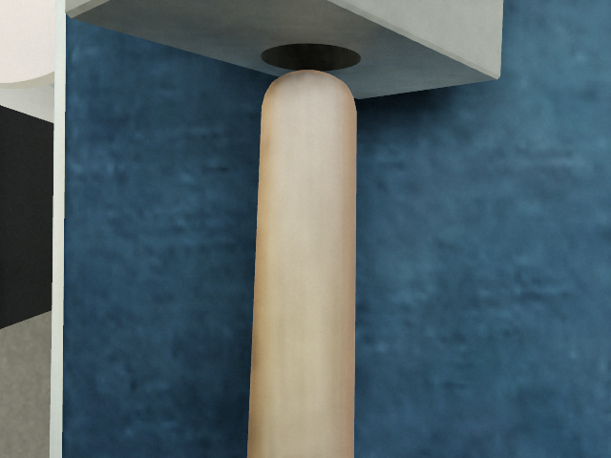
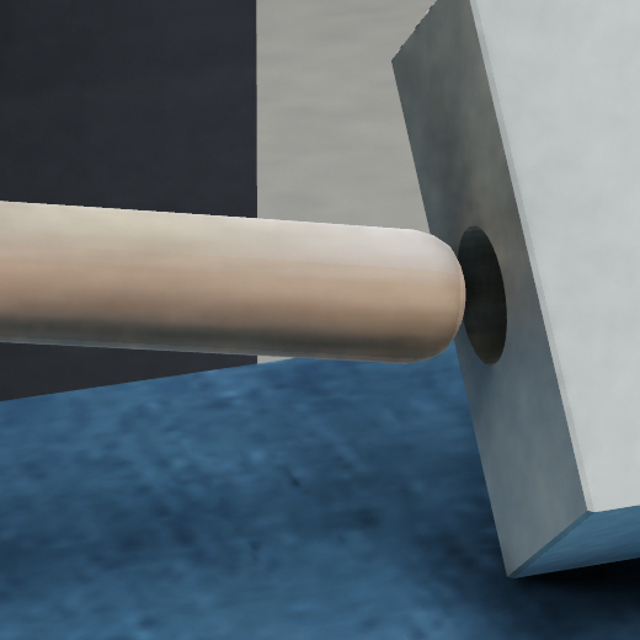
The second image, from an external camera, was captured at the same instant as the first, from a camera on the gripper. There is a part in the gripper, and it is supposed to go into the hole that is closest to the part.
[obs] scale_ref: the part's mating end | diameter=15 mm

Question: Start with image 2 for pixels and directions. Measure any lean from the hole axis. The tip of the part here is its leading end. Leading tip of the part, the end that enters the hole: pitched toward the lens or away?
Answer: Away

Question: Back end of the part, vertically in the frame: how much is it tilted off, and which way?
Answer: 10°, up
